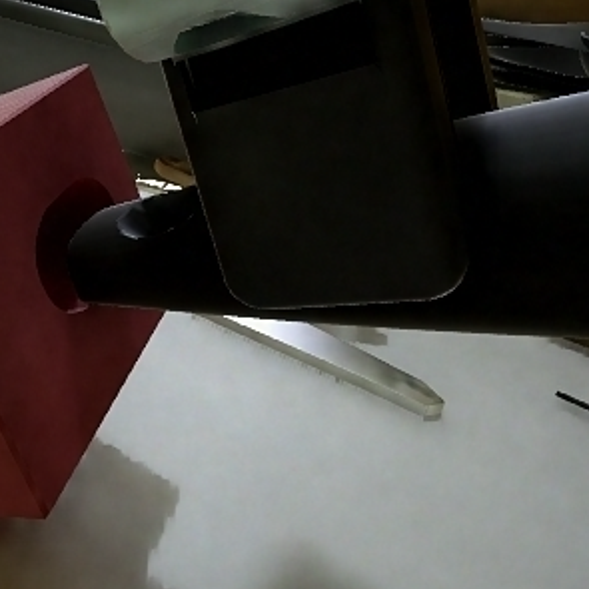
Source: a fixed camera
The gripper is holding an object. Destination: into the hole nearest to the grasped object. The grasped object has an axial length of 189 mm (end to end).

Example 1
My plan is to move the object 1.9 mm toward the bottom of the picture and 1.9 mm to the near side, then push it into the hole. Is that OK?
Not yet. That move goes the wrong way. Tilt the object's back end 5 degrees toward the top of the picture and 5 degrees to the far side, pivoting on its leading end. Shift the object 1.9 mm toward the top of the picture and 1.9 mm to the near side. Then push it straight in.
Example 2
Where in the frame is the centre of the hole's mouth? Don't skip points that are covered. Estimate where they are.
(82, 241)
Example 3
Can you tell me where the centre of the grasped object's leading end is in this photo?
(94, 252)
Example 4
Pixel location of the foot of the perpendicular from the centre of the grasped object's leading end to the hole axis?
(85, 241)
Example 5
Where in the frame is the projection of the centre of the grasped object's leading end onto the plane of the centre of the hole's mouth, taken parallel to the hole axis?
(91, 253)
